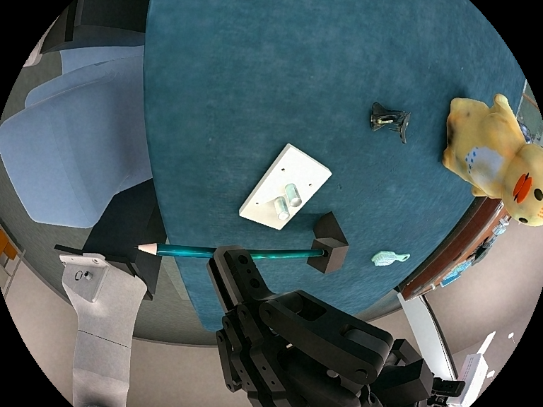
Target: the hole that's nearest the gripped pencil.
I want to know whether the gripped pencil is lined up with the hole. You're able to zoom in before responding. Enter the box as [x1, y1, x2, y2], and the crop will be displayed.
[250, 190, 350, 290]
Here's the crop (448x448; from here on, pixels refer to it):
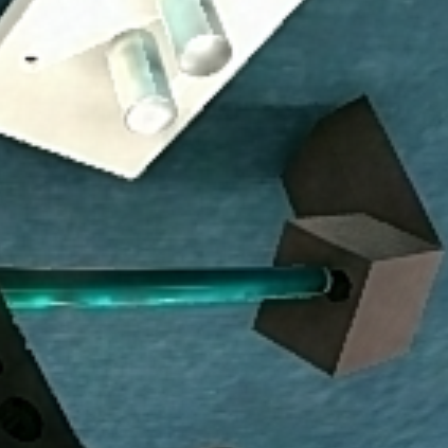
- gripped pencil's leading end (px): [322, 280]
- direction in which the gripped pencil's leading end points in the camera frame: [0.75, 0.16, 0.64]
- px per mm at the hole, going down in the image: 4.2
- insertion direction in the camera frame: [0.76, 0.09, 0.65]
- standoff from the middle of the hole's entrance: 1 mm
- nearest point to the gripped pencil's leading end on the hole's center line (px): [333, 287]
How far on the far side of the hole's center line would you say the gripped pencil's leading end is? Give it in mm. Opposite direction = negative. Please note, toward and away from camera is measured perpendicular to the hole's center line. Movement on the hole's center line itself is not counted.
3
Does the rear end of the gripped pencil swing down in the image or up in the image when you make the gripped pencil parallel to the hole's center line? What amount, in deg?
down, 4°
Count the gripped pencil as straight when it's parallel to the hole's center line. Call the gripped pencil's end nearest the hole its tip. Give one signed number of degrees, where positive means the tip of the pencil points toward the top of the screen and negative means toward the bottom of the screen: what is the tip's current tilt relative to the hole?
-4
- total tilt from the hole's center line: 4°
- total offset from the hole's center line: 4 mm
